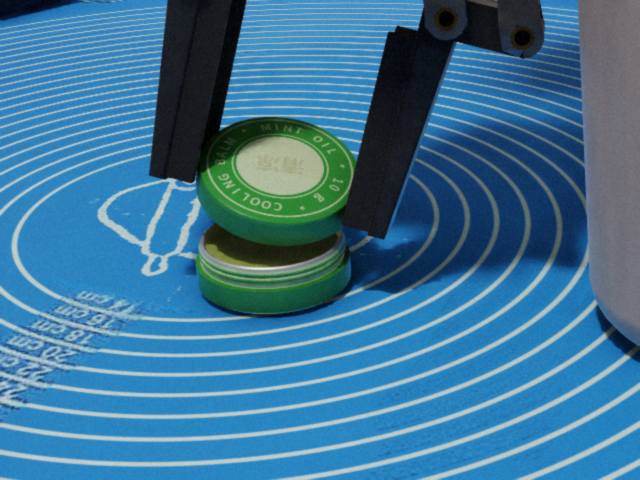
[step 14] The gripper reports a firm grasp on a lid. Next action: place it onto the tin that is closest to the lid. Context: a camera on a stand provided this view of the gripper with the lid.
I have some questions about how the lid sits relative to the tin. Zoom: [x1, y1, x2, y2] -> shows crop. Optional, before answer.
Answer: [100, 30, 430, 360]
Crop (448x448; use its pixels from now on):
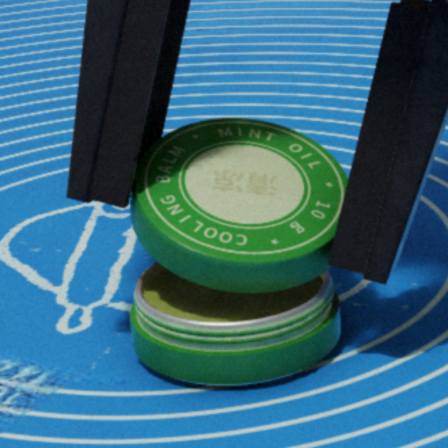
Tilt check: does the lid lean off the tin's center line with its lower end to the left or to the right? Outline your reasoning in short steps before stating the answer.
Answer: Lower end at (240, 215)
10 mm back along its center line: (245, 179)
If it were straight, that would be at (237, 171)
The difference has a component of 6.8 px to the right
At about 4.85 px/mm, that's 6.8 / 4.85 = 1.4 mm
Its rear end leans asin(1.4 / 10) = 8° that way, so its lower end points to the left
Answer: Left
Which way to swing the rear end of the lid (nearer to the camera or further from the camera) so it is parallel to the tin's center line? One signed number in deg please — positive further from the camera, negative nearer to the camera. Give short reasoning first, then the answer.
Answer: If it were straight, the lid would be seen about 67° from end-on
It's seen about 48° from end-on
Its rear end leans 67 - 48 = 19° nearer to the camera, so its lower end points further from the camera
Answer: 19
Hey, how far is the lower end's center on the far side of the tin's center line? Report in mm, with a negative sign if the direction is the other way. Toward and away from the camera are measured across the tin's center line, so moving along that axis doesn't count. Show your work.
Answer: Lower end at (240, 215), tin at (232, 279)
Gap along the axis ≈ 11.0 mm
Pushed straight on, it lands at (243, 263)
Its miss has a component of 15.8 px further from the camera
Scale that way ≈ 2.01 px/mm
Offset = 15.8 / 2.01 = 7.9 mm
Answer: 7.9
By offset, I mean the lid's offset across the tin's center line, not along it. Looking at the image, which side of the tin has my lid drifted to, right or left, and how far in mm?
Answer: Right, 2.6 mm
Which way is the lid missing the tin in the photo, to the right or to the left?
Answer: It's missing it to the right.
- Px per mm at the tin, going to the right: 4.8
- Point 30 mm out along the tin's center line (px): (223, 144)
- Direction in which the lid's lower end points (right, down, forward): [-0.12, 0.71, 0.69]
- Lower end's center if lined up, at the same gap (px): (229, 231)
